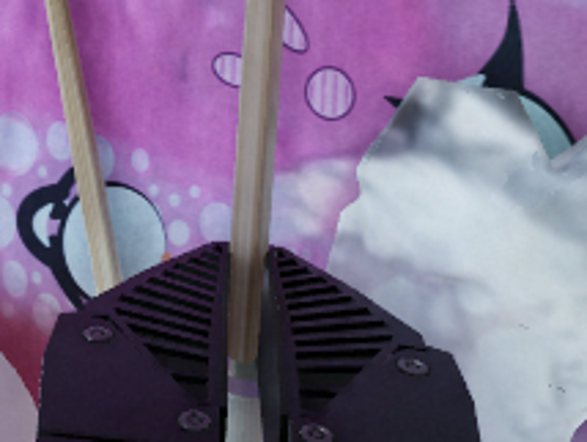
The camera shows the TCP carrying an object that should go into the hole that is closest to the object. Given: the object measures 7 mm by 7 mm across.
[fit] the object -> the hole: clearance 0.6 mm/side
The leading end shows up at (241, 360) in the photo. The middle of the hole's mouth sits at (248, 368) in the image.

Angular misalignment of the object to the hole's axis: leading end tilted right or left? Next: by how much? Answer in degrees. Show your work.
Leading end at (241, 360)
50 mm back along its center line: (256, 145)
If it were straight, that would be at (252, 144)
The difference has a component of 3.7 px right
At about 4.71 px/mm, that's 3.7 / 4.71 = 0.8 mm
Its back end leans asin(0.8 / 50) = 1° that way, so its leading end points left
Answer: Left, 1°
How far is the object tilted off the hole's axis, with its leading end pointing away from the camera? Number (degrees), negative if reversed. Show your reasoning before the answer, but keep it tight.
If it were straight, the object would be seen about 57° from end-on
It's seen about 56° from end-on
Its back end leans 57 - 56 = 1° towards the camera, so its leading end points away from the camera
Answer: 1
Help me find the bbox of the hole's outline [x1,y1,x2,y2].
[227, 355, 268, 383]
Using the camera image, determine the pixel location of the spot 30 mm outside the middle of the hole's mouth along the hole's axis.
(254, 242)
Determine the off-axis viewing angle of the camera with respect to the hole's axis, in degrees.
57°
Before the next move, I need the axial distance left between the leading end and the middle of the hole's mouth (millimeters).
2.9 mm
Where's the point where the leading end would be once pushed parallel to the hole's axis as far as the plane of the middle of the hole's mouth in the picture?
(241, 372)
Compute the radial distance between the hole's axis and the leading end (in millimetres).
2.3 mm
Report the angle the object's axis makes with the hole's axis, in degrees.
1°
